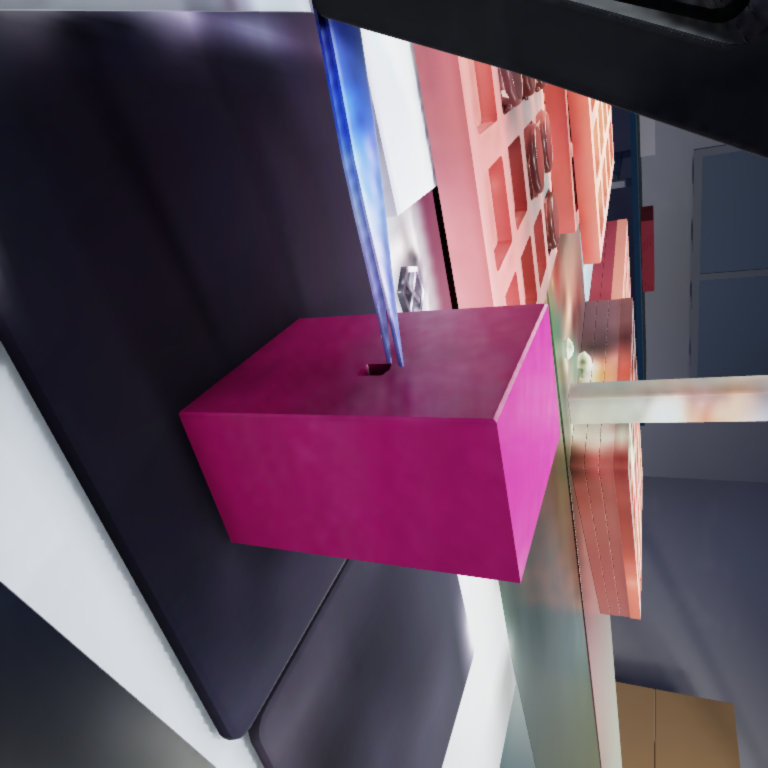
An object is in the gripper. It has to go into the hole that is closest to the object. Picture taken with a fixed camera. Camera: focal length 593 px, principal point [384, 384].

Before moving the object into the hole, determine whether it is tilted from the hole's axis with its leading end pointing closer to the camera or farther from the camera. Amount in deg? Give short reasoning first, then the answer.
If it were straight, the object would be seen about 66° from end-on
It's seen about 56° from end-on
Its back end leans 66 - 56 = 10° closer to the camera, so its leading end points farther from the camera
Final answer: Farther, 10°

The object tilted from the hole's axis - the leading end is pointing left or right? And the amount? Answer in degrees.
Left, 3°

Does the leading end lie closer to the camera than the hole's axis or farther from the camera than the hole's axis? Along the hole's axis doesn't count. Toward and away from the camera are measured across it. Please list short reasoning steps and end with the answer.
Leading end at [395, 364], hole at [374, 369]
Gap along the axis ≈ 1.2 mm
Pushed straight in, it lands at [396, 368]
Its miss has a component of 4.2 px closer to the camera
Scale that way ≈ 1.72 px/mm
Offset = 4.2 / 1.72 = 2.4 mm
Final answer: Closer
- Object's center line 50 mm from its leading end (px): [359, 140]
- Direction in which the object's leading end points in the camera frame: [0.14, 0.80, 0.59]
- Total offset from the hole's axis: 5.5 mm
